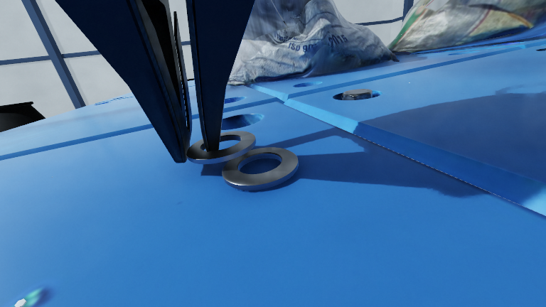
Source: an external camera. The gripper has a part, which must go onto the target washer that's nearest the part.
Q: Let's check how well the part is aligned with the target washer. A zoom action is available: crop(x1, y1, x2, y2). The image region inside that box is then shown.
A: crop(150, 60, 370, 280)
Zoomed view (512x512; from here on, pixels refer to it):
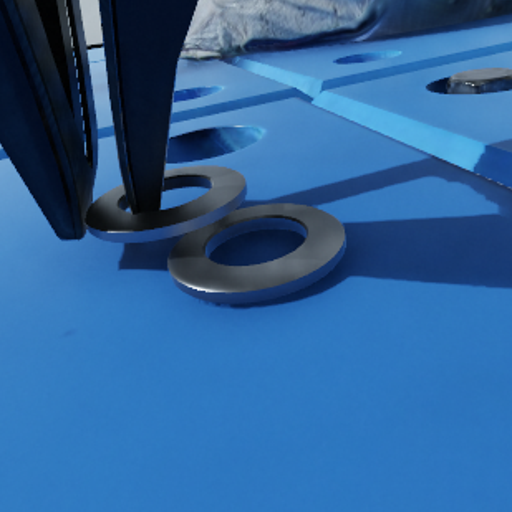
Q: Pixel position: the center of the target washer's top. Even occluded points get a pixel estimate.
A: [255, 238]
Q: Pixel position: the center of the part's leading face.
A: [169, 205]
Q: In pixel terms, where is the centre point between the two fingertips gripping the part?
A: [115, 214]
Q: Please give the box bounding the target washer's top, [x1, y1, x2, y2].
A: [166, 201, 344, 288]
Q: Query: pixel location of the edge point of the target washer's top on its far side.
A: [241, 206]
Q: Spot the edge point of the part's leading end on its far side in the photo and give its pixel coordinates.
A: [168, 181]
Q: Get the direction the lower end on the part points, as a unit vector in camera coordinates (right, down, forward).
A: [0.15, 0.90, 0.41]
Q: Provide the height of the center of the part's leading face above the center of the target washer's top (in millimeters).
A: 4 mm
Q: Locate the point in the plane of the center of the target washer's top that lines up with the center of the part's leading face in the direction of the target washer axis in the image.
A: [174, 222]
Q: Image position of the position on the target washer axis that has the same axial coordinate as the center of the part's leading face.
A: [251, 218]
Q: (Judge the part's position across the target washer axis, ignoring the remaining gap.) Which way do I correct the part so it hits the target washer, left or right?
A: right
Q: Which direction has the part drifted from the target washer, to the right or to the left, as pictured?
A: It has drifted to the left.
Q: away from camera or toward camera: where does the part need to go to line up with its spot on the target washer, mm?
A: toward camera, 15 mm
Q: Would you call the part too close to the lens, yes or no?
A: No
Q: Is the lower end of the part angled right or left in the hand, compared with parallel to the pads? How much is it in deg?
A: right, 9.5 degrees
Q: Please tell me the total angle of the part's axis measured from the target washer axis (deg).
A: 0.3 degrees
